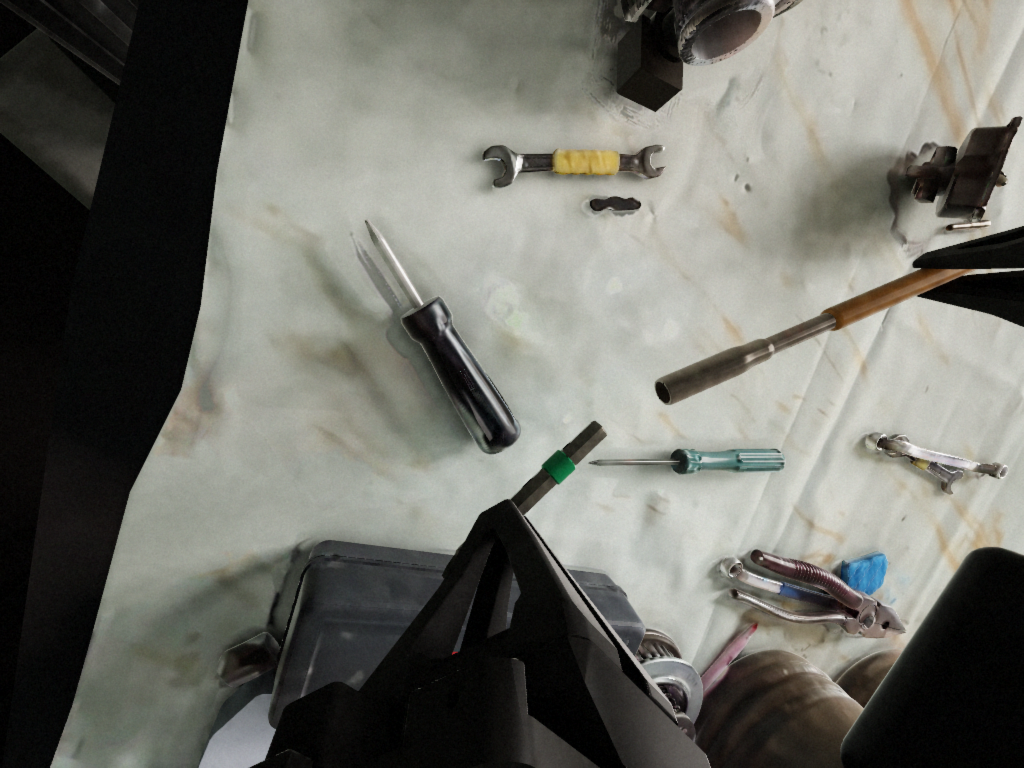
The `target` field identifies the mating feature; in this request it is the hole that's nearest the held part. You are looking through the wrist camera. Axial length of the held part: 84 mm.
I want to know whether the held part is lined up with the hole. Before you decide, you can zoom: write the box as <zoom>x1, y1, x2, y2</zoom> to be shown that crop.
<zoom>510, 290, 730, 510</zoom>
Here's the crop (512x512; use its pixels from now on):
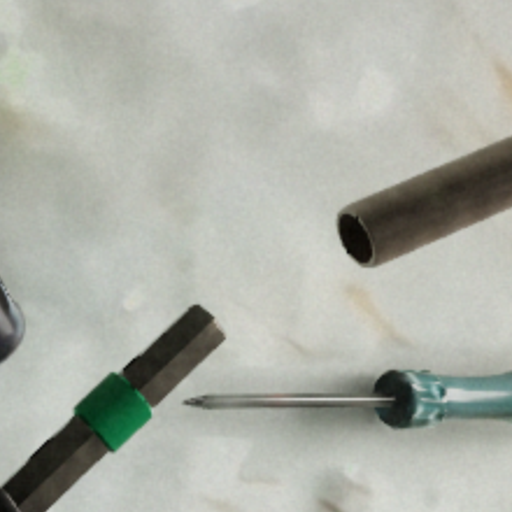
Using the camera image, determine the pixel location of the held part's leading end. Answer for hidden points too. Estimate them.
(209, 319)
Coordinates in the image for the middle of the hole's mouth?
(355, 238)
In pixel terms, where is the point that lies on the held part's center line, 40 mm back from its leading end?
(42, 479)
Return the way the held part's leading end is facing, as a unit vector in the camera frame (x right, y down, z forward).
[0.74, -0.66, 0.15]
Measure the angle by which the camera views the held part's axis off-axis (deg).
77.0°
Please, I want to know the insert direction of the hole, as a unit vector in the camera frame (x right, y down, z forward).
[0.92, -0.36, 0.17]
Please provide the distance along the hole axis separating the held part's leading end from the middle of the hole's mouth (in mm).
32 mm
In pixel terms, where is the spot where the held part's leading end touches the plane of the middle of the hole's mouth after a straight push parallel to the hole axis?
(364, 252)
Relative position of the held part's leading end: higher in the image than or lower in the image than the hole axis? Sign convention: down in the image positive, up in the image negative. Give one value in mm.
3
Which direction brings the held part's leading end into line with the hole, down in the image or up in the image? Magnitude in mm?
Up, 3 mm
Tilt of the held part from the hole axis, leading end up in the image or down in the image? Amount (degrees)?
Up, 19.5°
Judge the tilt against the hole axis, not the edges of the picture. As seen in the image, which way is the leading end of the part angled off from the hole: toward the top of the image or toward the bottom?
top
